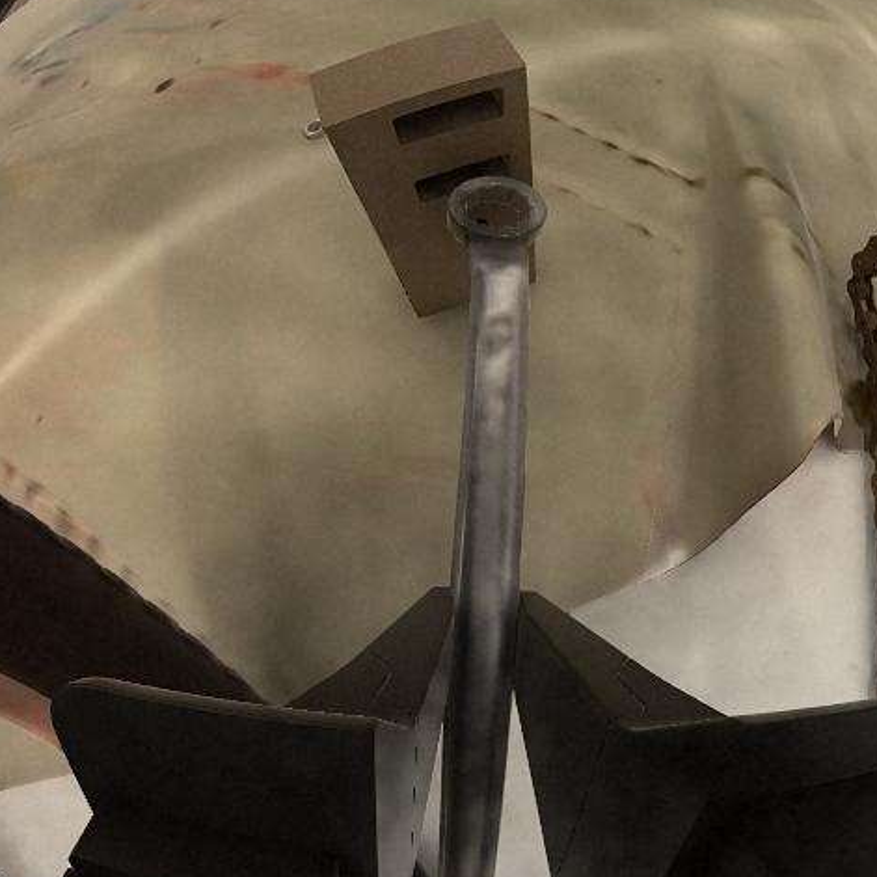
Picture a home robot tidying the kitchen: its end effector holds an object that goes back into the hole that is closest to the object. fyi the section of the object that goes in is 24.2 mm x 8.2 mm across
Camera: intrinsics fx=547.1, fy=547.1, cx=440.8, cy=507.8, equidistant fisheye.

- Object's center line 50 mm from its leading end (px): (490, 364)

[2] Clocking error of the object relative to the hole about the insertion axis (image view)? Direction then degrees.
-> CW 8 deg

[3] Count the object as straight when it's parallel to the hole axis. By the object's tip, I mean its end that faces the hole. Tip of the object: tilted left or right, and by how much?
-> Right by 20°
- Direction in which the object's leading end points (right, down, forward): [0.06, -1.00, 0.07]
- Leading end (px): (496, 183)
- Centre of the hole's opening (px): (464, 178)

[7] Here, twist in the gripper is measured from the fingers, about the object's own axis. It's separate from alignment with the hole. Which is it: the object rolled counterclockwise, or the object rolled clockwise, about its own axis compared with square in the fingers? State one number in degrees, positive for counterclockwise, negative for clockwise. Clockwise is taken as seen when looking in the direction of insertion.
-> 2
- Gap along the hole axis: 0.5 cm

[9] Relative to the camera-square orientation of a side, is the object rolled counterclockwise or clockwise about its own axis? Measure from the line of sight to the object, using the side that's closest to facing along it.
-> Clockwise
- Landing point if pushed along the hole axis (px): (489, 170)
